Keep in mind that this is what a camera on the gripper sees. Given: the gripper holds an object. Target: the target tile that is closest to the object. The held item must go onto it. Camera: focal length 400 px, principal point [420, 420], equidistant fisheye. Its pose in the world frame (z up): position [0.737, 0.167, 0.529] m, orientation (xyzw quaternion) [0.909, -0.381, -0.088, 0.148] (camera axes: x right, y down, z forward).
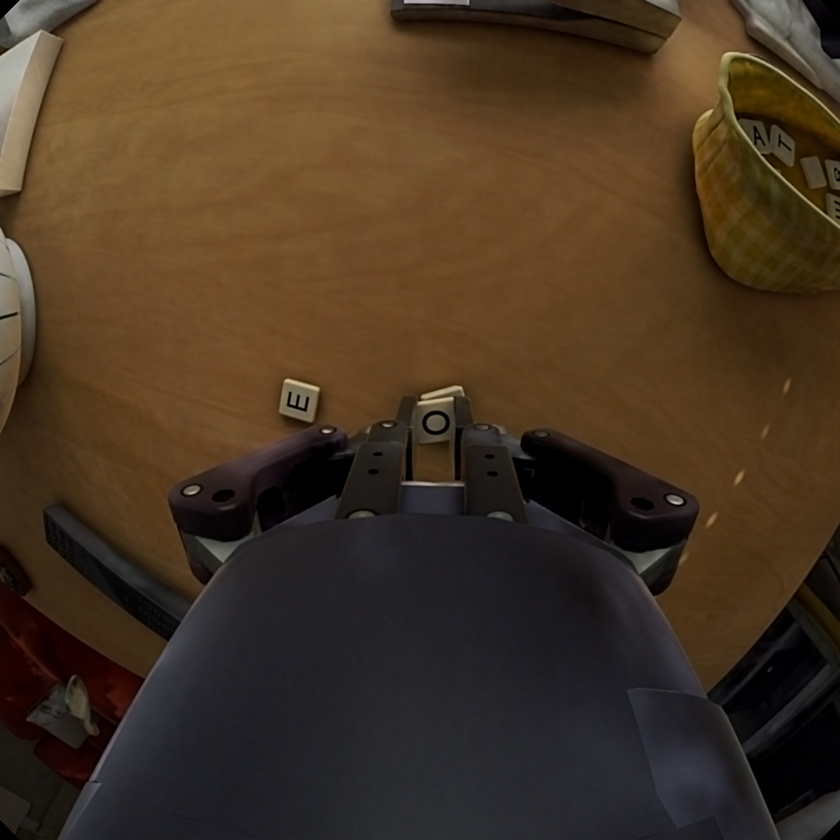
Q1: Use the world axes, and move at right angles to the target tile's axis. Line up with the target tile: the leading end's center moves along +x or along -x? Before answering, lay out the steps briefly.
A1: Move right ≈ 5.3 mm, along [0.72, -0.70, 0.00]
Move farther from the camera ≈ 0.4 mm, along [-0.70, -0.72, 0.00]
x: 5.3 × 0.72 + 0.4 × -0.7 = 3.5 mm
=> +x
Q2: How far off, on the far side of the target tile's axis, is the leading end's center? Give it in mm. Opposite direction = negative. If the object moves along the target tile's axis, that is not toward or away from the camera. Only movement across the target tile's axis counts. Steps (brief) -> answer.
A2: Leading end at [435, 420], target tile at [447, 411]
Gap along the axis ≈ 12.9 mm
Pushed straight on, it lands at [436, 410]
Its miss has a component of 0.7 px closer to the camera
Scale that way ≈ 2.05 px/mm
Offset = 0.7 / 2.05 = 0.3 mm
=> -0.3
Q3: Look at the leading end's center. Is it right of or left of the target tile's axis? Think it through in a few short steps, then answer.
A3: Leading end at [435, 420], target tile at [447, 411]
Gap along the axis ≈ 12.9 mm
Pushed straight on, it lands at [436, 410]
Its miss has a component of 11.5 px left
Scale that way ≈ 2.16 px/mm
Offset = 11.5 / 2.16 = 5.3 mm
=> Left
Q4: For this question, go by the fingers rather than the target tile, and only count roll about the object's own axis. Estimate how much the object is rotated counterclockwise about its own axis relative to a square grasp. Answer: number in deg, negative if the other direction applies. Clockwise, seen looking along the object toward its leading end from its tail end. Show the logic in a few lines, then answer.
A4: Across its leading end, its midline runs from [414, 423] to [457, 417]
Square in the fingers, that would run from [414, 419] to [457, 420]
So it's rolled about 10° counterclockwise
=> 10
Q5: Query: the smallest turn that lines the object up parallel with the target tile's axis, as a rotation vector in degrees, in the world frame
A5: [3, -3, 0]
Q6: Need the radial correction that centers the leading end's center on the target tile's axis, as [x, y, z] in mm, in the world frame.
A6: [3.6, -4.0, 0.0]
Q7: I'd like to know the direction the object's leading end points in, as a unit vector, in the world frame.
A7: [-0.05, -0.05, -1.00]
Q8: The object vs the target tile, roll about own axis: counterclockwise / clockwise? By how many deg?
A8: 8 degrees clockwise
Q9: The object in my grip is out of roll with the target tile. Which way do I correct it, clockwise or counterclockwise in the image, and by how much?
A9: Counterclockwise, by 8°.
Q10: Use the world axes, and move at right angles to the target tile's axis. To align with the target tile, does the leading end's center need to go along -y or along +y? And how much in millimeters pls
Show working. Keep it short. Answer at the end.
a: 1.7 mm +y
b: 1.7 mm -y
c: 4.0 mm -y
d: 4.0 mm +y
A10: Move right ≈ 5.3 mm, along [0.72, -0.70, 0.00]
Move farther from the camera ≈ 0.4 mm, along [-0.70, -0.72, 0.00]
y: 5.3 × -0.7 + 0.4 × -0.72 = -4.0 mm
=> c
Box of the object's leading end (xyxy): [411, 396, 460, 443]
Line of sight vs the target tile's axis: 18 degrees
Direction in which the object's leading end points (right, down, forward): [0.05, -0.27, 0.96]
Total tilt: 4 degrees
